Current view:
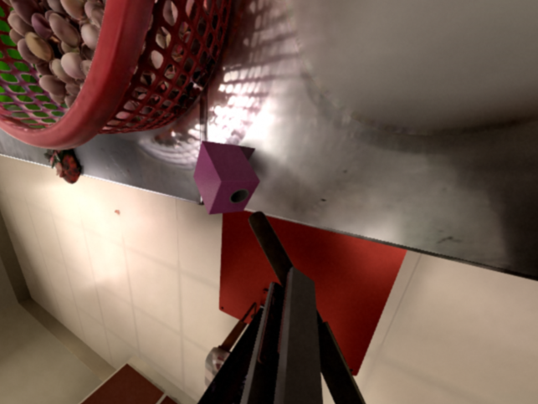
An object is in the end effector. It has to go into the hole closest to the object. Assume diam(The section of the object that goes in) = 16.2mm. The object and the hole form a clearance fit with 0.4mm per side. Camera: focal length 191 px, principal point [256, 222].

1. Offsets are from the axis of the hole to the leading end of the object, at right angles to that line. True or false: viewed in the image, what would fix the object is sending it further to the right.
False

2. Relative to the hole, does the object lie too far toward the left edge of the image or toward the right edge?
It lies too far toward the right edge.
